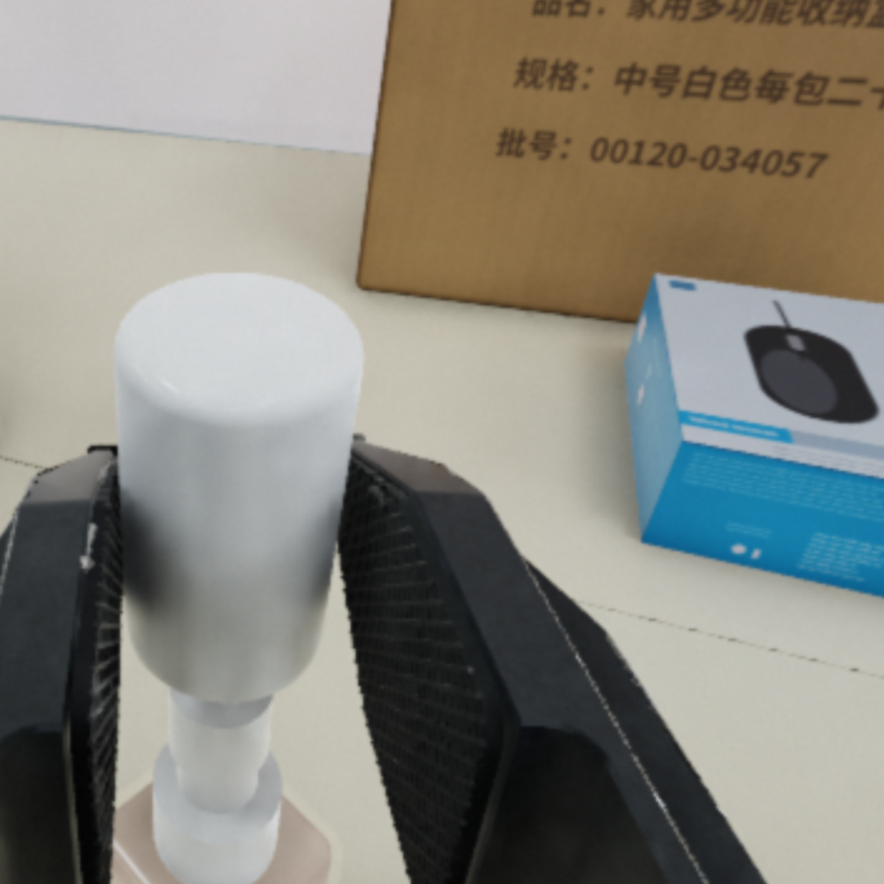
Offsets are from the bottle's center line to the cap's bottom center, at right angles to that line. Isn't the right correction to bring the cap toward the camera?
No
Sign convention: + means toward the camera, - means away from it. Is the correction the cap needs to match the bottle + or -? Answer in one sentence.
The correction is -.
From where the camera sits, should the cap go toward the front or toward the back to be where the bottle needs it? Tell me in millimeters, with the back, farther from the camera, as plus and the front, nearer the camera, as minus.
+3.1 mm
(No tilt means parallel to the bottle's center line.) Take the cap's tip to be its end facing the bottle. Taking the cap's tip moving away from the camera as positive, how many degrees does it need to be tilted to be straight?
-4°
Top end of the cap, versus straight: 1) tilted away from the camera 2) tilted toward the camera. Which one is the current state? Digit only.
2
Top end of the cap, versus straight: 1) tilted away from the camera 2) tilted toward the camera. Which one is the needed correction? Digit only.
1
